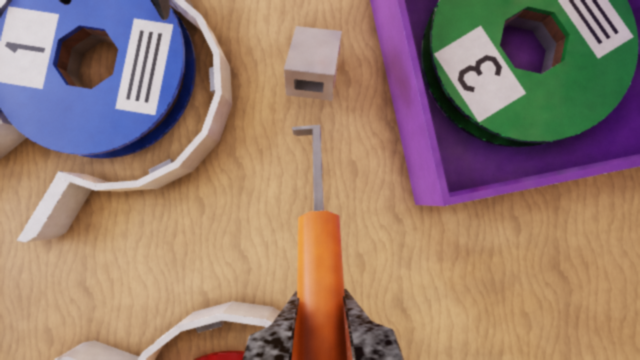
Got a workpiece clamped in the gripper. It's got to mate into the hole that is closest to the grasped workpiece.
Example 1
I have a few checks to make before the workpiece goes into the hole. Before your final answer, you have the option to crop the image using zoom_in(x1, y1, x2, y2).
zoom_in(190, 30, 390, 230)
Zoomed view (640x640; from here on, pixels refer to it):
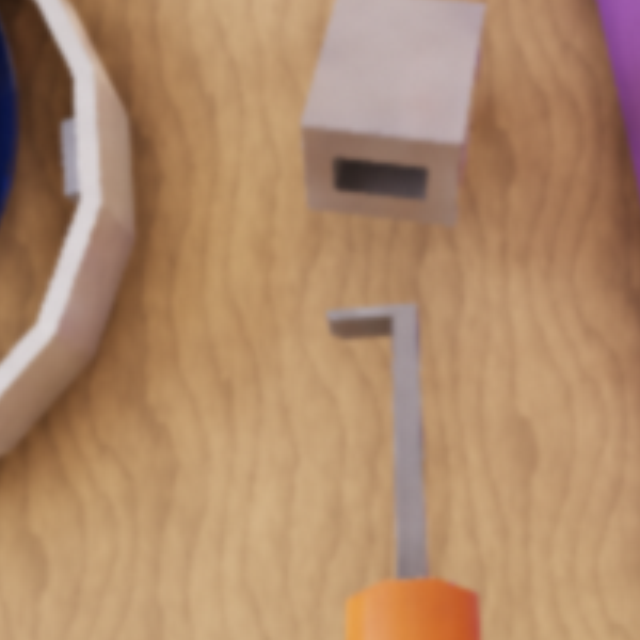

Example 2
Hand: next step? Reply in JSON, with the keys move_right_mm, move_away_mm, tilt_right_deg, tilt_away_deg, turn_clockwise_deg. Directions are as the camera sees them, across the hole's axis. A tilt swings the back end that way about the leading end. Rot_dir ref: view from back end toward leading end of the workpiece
{"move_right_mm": -3.5, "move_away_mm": 2.8, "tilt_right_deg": -9, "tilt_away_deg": 2, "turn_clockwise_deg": 5}
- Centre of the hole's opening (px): (380, 179)
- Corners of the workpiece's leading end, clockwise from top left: (326, 307), (416, 301), (418, 322), (330, 328)
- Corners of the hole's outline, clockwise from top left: (332, 156), (427, 168), (426, 200), (334, 189)
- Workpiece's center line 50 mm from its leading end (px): (375, 608)
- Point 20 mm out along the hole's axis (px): (361, 264)
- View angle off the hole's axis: 44 deg
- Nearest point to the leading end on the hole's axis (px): (349, 321)
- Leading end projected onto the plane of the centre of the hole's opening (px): (402, 171)
